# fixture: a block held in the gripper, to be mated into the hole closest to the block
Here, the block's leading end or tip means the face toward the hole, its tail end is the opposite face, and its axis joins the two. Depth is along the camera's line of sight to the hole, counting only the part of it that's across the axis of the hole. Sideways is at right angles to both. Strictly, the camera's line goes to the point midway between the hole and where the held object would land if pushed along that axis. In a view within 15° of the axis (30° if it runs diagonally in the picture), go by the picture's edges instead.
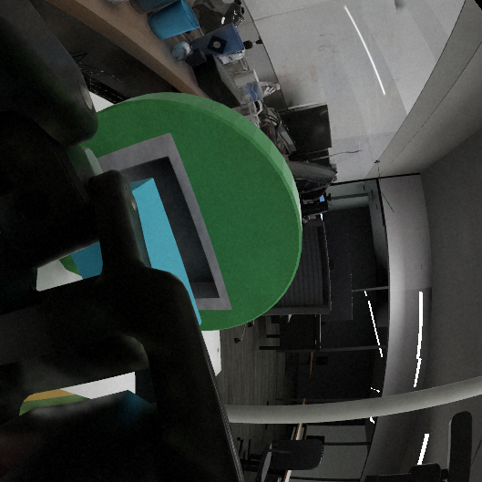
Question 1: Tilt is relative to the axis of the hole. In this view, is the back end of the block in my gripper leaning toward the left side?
Yes

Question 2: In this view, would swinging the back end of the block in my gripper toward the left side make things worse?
Yes

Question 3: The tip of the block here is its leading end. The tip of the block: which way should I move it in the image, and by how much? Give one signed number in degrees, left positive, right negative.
9°
